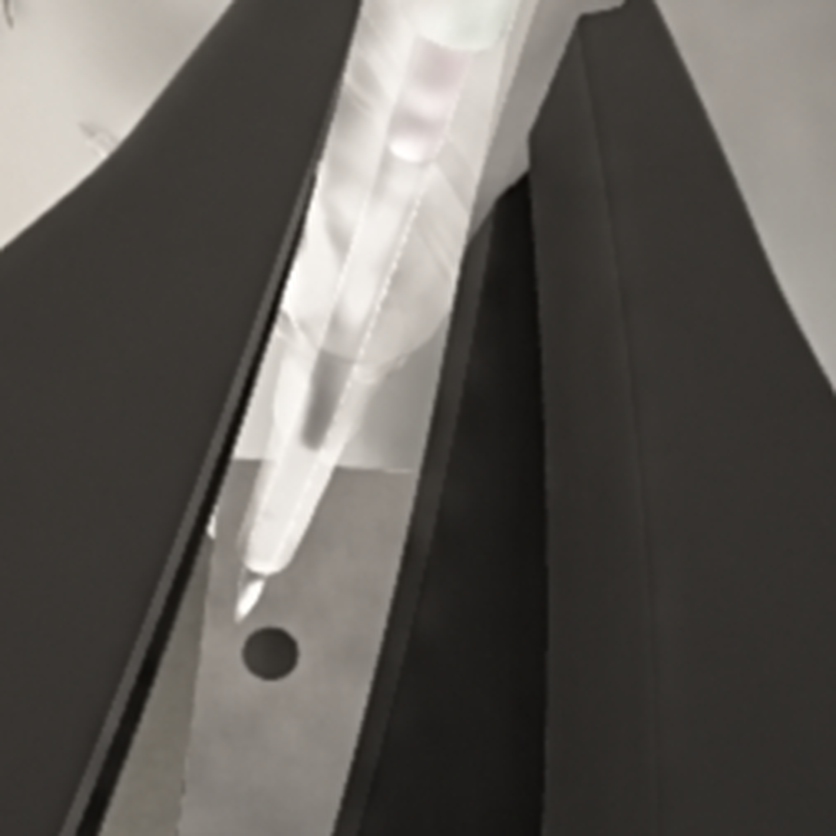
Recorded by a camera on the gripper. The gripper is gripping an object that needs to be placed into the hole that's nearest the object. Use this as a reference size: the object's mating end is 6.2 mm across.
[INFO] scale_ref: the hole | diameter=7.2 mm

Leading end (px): [241, 606]
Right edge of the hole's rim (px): [299, 658]
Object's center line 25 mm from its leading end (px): [278, 512]
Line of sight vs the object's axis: 23 degrees
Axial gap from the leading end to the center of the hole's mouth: 15.2 mm
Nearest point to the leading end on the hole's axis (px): [280, 618]
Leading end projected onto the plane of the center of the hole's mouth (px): [235, 642]

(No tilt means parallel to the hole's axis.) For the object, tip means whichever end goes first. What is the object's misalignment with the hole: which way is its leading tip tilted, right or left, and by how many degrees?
Left, 5 degrees

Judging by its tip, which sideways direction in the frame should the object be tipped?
Right

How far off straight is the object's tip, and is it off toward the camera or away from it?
5°, toward the camera

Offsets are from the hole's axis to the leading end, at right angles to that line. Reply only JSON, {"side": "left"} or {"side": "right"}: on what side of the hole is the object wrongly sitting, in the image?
{"side": "left"}

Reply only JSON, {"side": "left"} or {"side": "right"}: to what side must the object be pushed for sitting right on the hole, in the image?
{"side": "right"}
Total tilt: 7 degrees
